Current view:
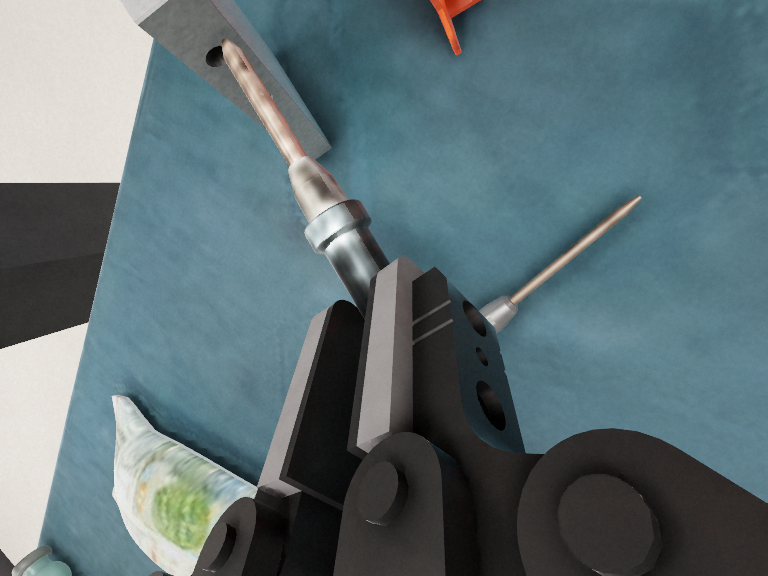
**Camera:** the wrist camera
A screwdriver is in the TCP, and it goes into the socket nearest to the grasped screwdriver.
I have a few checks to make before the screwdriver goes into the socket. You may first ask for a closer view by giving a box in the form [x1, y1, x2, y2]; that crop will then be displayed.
[120, 0, 320, 200]
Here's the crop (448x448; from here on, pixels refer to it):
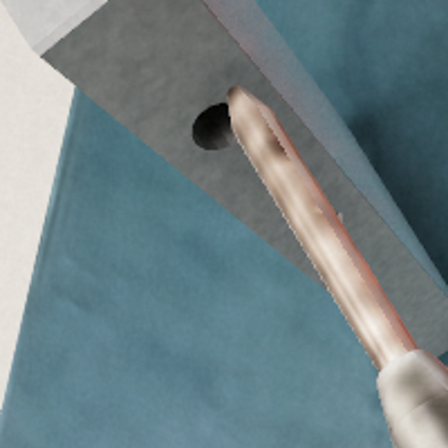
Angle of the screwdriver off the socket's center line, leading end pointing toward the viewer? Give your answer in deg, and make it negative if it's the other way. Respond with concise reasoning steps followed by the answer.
If it were straight, the screwdriver would be seen about 53° from end-on
It's seen about 47° from end-on
Its back end leans 53 - 47 = 6° toward the viewer, so its leading end points away from the viewer
=> -6
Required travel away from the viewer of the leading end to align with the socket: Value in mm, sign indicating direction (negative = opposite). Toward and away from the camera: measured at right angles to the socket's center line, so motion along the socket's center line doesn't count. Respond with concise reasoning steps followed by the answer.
Leading end at (236, 94), socket at (220, 127)
Gap along the axis ≈ 3.7 mm
Pushed straight in, it lands at (216, 63)
Its miss has a component of 56.4 px toward the viewer
Scale that way ≈ 7.26 px/mm
Offset = 56.4 / 7.26 = 7.8 mm
=> 7.8
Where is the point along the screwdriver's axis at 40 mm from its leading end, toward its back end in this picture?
(435, 420)
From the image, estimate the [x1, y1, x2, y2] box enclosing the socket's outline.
[191, 102, 248, 150]
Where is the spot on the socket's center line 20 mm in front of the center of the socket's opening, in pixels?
(317, 281)
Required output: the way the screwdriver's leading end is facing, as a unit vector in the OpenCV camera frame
[-0.52, -0.85, 0.09]
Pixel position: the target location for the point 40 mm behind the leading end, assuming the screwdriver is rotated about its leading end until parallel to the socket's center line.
(446, 429)
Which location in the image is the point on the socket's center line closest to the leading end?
(238, 155)
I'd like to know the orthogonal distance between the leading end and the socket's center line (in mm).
8.4 mm
